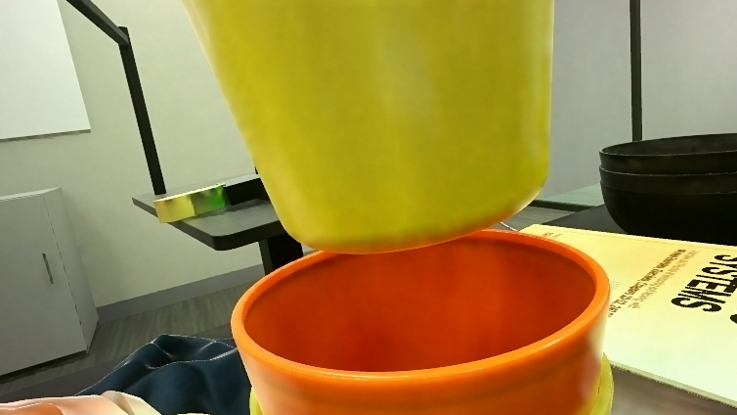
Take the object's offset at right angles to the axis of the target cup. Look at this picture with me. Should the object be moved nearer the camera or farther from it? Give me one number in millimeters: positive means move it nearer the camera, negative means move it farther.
+4 mm
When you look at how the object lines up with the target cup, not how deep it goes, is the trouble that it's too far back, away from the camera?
Yes
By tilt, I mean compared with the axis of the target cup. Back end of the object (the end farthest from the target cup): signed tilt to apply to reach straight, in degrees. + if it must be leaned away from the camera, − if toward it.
4°
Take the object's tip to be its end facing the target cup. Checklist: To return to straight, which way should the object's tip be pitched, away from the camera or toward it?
The tip should be pitched 4° toward the camera.
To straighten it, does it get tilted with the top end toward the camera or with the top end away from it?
Top away
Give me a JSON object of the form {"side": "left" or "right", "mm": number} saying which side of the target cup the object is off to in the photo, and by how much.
{"side": "right", "mm": 3}
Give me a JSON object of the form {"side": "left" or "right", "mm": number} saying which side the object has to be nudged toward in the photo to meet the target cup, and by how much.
{"side": "left", "mm": 3}
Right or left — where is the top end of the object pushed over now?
It is pushed over to the left.
